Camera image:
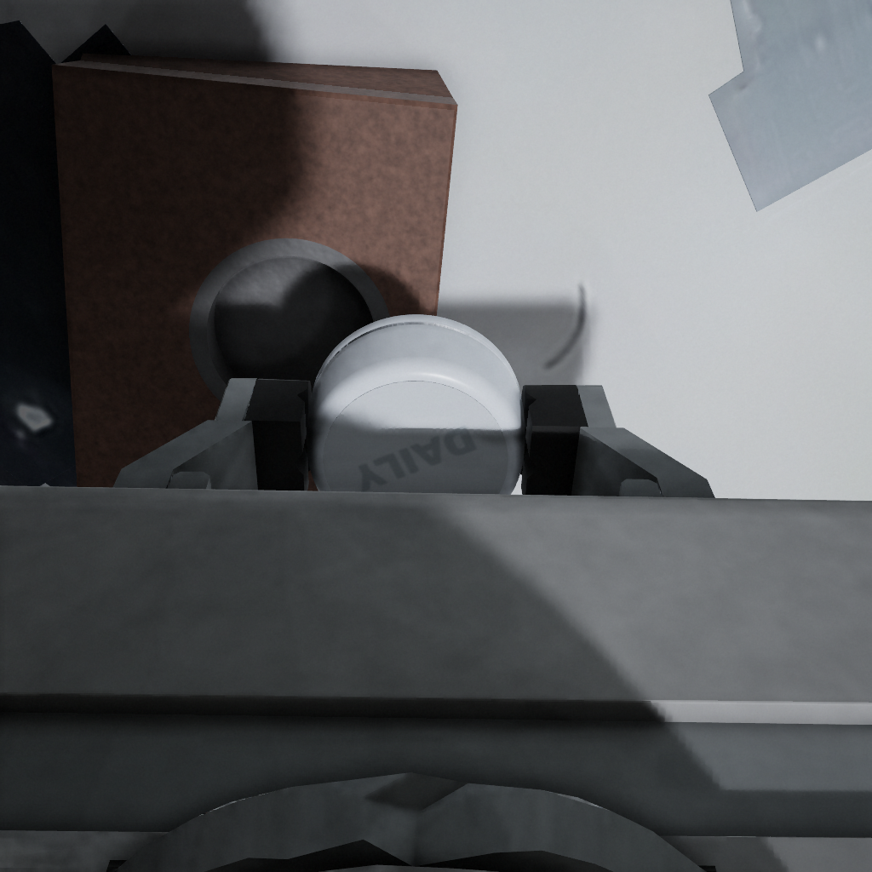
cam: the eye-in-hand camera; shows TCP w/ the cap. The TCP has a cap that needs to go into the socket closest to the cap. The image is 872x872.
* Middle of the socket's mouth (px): (291, 339)
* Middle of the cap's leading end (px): (416, 409)
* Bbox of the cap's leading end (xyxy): [311, 313, 521, 495]
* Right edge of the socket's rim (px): (374, 352)
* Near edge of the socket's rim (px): (302, 257)
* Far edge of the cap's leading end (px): (399, 494)
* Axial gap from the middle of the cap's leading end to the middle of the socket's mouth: 79.7 mm
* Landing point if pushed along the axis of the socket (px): (411, 297)
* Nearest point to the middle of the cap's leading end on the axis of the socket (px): (249, 465)
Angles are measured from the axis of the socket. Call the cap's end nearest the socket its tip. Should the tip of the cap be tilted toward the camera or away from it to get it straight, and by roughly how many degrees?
Away from the camera, 7.6°
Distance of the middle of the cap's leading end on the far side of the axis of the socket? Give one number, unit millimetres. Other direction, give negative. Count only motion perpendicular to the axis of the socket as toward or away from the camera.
-17.2
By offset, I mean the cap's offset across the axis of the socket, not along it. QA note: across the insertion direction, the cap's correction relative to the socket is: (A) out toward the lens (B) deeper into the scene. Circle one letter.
B
